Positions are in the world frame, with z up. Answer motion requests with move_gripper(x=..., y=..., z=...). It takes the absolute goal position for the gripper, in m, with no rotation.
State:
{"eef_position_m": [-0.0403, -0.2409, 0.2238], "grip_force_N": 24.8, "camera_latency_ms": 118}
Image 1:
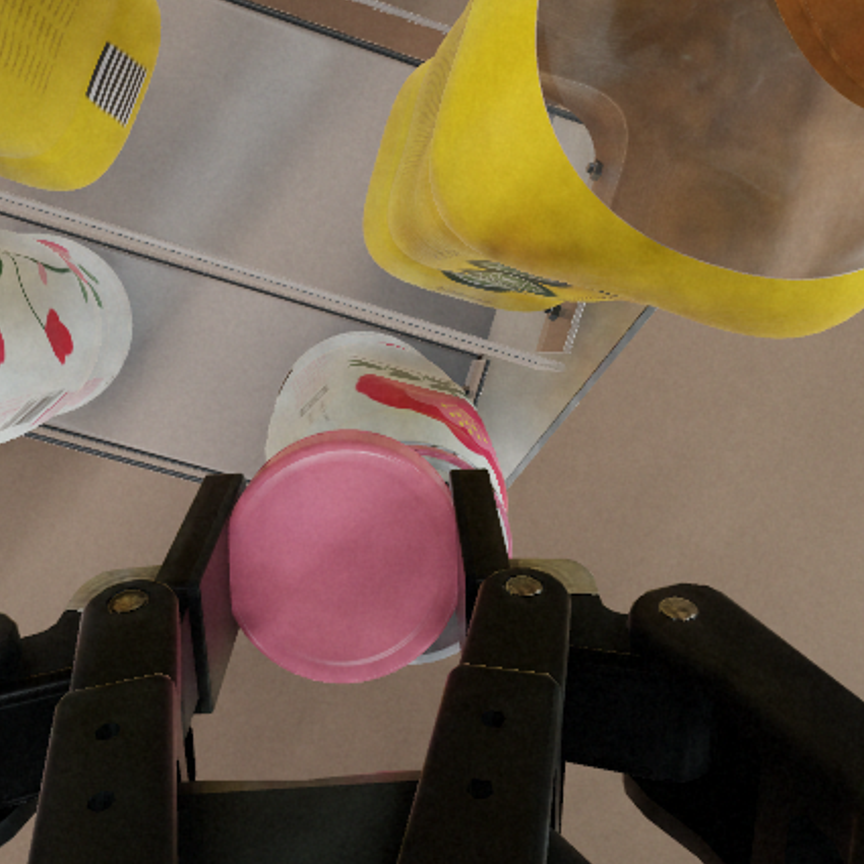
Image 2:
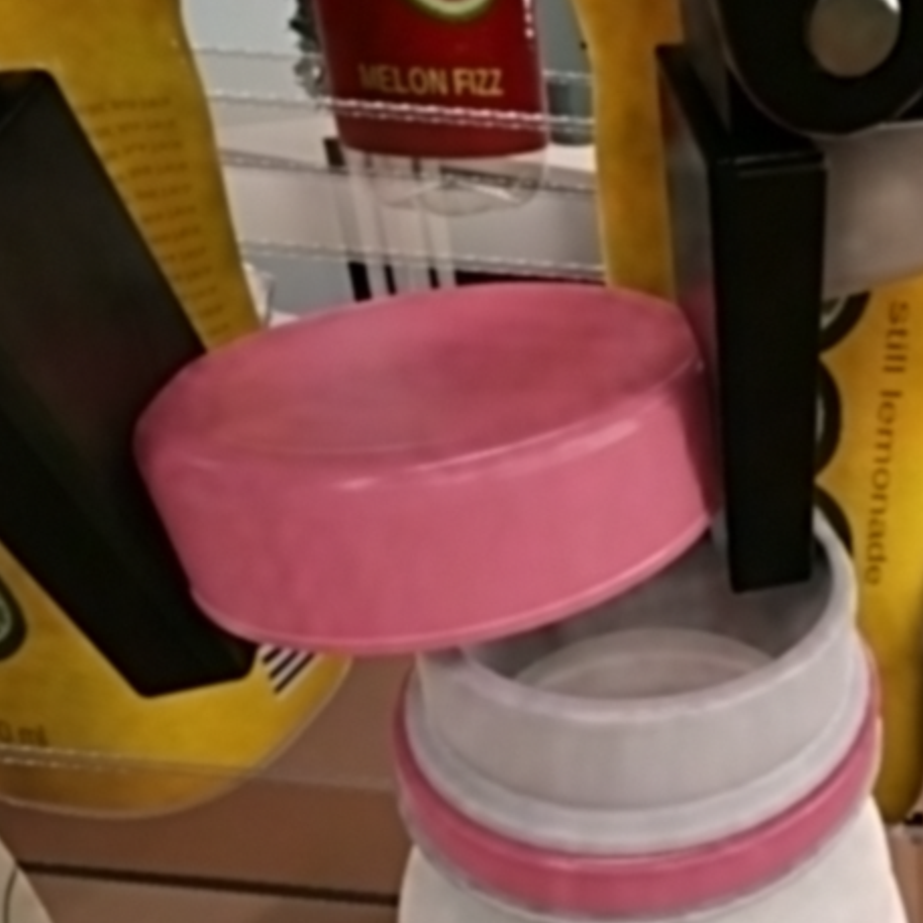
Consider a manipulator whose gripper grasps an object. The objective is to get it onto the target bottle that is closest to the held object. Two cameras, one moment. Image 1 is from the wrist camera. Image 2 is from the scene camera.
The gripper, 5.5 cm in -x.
move_gripper(x=-0.0953, y=-0.2409, z=0.2238)
